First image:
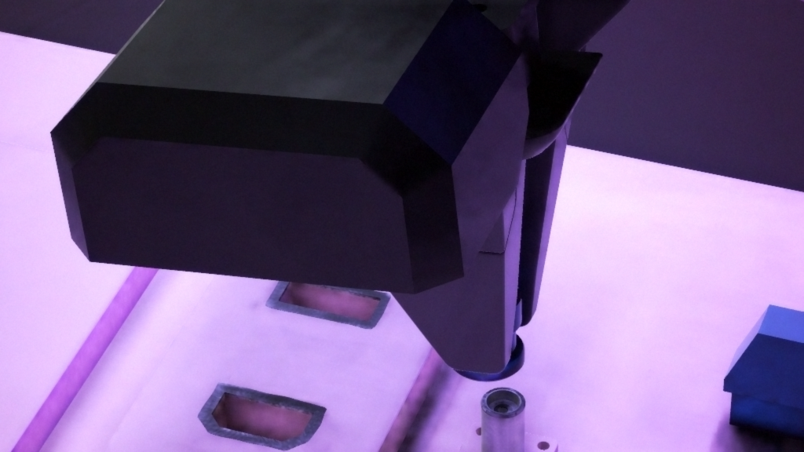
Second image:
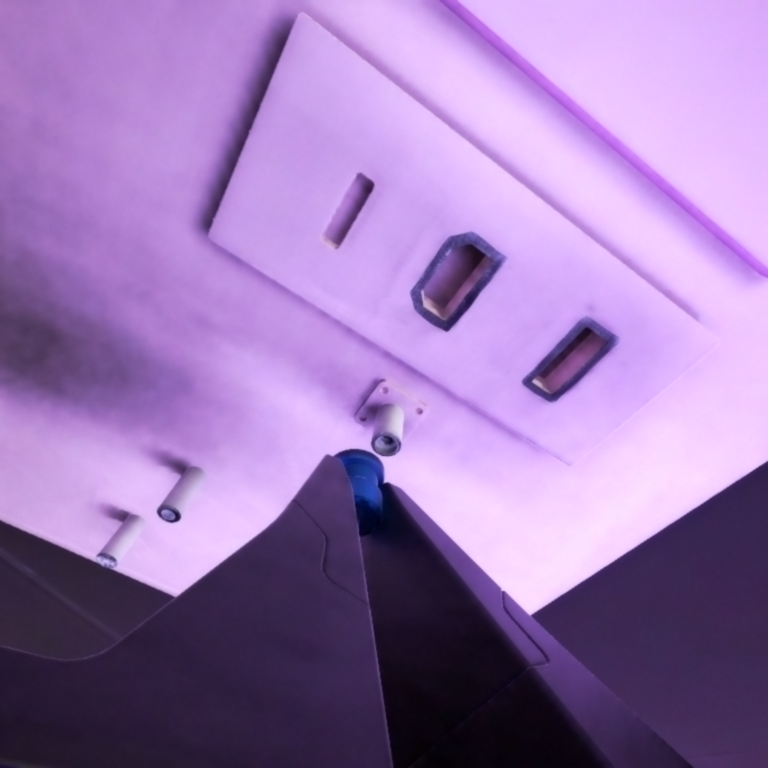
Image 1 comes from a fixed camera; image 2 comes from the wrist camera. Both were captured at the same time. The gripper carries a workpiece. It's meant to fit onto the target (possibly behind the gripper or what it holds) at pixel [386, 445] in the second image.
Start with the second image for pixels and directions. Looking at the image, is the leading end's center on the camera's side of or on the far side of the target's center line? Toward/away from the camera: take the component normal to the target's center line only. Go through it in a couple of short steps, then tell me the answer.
The second image: leading end at (355,470), target at (386,445)
The first image: leading end at (487,360), target at (503,401)
Let g be the gap along the axis, d the offset away from the second image's camera, and s the offset to the right in the second image
s ≈ -6.5 mm
In the second image it looks 6.8 mm out along the axis: 0.62 g + 0.78 d + 0.03 s = 6.8
In the first image it looks -3.0 mm across the axis (right is positive): 0.99 d - 0.11 s = -3.0
Solving: g = 16.0 mm, d = -3.8 mm
Answer: Camera's side

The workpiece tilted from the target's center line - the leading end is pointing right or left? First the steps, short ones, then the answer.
Leading end at (355,470)
10 mm back along its center line: (353,501)
If it were straight, that would be at (348,500)
The difference has a component of 4.4 px right
At about 4.58 px/mm, that's 4.4 / 4.58 = 1.0 mm
Its rear end leans asin(1.0 / 10) = 6° that way, so its leading end points left
Answer: Left

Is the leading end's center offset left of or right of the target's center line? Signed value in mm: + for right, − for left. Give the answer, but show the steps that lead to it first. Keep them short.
Leading end at (355,470), target at (386,445)
Gap along the axis ≈ 16.1 mm
Pushed straight on, it lands at (364,430)
Its miss has a component of 23.9 px left
Scale that way ≈ 3.67 px/mm
Offset = 23.9 / 3.67 = 6.5 mm
Answer: -6.5
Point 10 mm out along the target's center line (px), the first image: (503,361)
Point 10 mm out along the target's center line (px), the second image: (382,469)
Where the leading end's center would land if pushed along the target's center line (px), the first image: (486,426)
